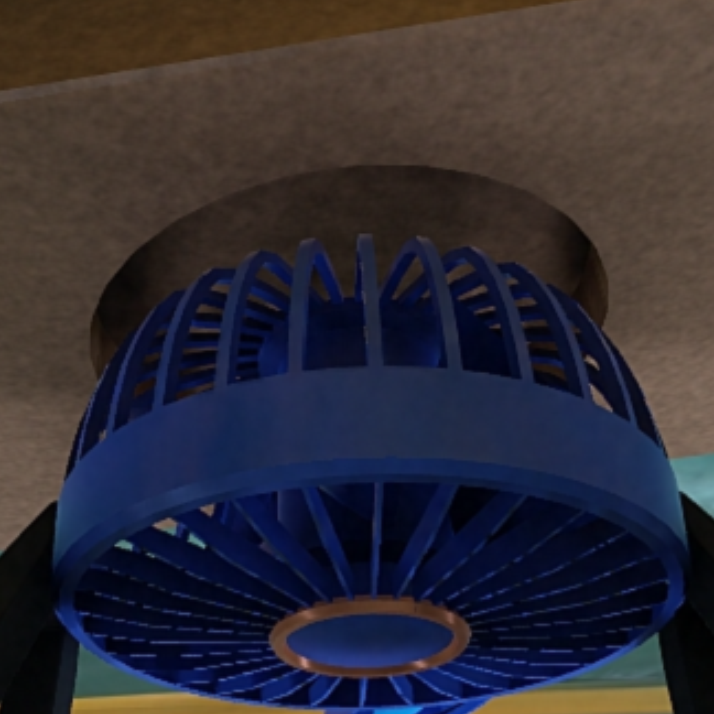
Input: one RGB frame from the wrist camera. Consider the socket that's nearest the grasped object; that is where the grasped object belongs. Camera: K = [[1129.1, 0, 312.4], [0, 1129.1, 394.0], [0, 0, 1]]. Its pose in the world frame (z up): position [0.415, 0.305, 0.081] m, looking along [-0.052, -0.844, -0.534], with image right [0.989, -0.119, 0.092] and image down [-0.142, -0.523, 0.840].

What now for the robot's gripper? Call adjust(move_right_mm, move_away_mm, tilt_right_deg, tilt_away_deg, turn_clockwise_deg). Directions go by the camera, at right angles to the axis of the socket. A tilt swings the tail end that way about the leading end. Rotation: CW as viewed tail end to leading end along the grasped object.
adjust(-1.1, 4.9, 5, 1, 0)
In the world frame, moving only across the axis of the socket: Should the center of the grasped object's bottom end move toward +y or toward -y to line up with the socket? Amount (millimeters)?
-y, 4.9 mm
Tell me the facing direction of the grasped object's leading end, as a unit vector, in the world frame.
[0.08, -0.01, -1.00]
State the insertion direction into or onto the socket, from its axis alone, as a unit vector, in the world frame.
[0.00, 0.00, -1.00]
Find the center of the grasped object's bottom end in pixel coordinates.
(358, 351)
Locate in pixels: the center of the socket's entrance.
(350, 347)
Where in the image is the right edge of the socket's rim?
(607, 311)
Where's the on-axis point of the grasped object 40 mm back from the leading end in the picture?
(367, 590)
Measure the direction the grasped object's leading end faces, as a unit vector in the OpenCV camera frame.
[-0.01, -0.84, 0.54]
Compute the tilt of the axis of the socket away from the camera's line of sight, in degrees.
56°
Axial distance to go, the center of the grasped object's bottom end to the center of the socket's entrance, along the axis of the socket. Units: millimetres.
4.4 mm
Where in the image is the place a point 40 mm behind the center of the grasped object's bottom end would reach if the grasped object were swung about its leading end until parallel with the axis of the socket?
(391, 589)
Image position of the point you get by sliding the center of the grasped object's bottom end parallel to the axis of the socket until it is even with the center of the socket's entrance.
(354, 328)
